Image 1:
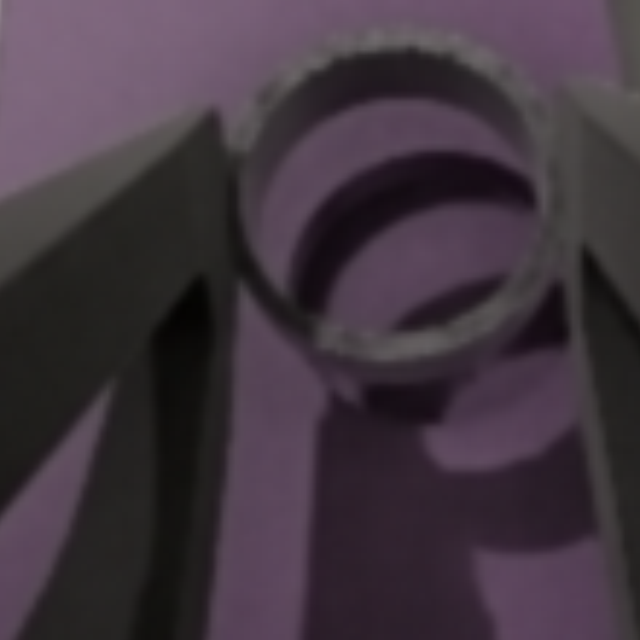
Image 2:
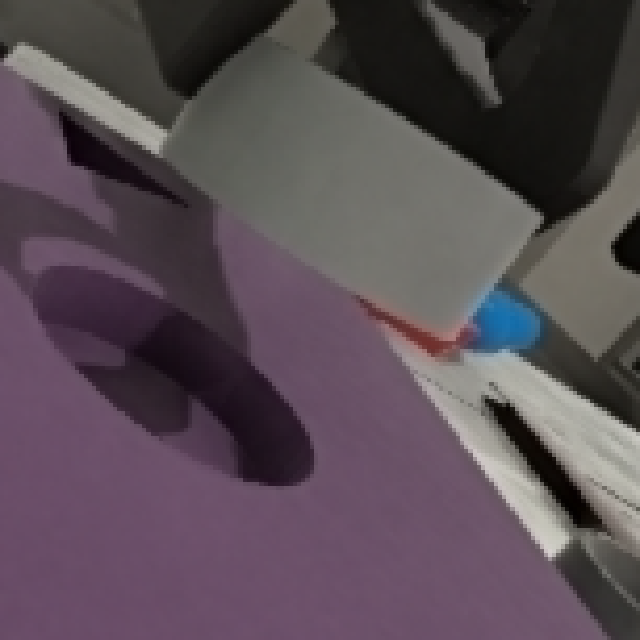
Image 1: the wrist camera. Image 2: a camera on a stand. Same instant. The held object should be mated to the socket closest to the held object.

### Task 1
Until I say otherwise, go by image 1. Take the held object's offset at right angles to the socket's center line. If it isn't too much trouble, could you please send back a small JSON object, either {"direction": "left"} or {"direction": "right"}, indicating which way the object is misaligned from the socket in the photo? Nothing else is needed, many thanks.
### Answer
{"direction": "left"}
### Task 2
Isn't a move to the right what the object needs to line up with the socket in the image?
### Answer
Yes
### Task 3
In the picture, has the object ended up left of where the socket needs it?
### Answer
Yes
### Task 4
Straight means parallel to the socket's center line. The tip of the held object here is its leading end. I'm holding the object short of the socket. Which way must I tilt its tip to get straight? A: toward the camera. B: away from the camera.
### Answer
A
